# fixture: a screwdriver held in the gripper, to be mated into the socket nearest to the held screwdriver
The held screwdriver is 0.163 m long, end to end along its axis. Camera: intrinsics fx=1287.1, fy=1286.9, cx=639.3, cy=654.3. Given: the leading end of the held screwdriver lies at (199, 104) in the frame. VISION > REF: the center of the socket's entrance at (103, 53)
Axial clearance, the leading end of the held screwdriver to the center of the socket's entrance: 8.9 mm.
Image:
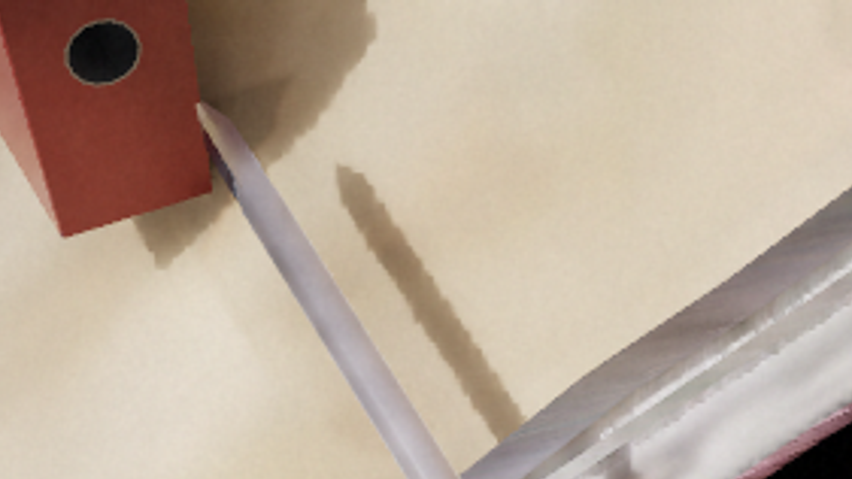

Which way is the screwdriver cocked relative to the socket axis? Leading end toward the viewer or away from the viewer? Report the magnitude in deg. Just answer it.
0 degrees
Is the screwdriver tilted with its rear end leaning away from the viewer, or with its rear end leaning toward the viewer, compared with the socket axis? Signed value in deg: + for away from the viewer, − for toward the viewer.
0
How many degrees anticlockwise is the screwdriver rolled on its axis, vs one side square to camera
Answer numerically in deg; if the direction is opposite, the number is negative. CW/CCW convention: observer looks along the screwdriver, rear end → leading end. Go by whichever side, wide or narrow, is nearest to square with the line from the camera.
-22
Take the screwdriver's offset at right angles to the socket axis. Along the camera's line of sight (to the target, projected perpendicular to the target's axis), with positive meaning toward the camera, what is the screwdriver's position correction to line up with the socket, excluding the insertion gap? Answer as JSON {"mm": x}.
{"mm": 3.7}
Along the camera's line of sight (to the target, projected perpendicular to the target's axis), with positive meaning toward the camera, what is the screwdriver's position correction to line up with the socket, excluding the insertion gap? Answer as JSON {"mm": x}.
{"mm": 3.7}
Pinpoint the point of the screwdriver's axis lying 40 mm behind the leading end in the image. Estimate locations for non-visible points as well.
(369, 376)
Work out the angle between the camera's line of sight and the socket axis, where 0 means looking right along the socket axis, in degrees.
44 degrees
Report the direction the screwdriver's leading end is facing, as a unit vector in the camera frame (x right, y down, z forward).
[-0.53, -0.81, 0.25]
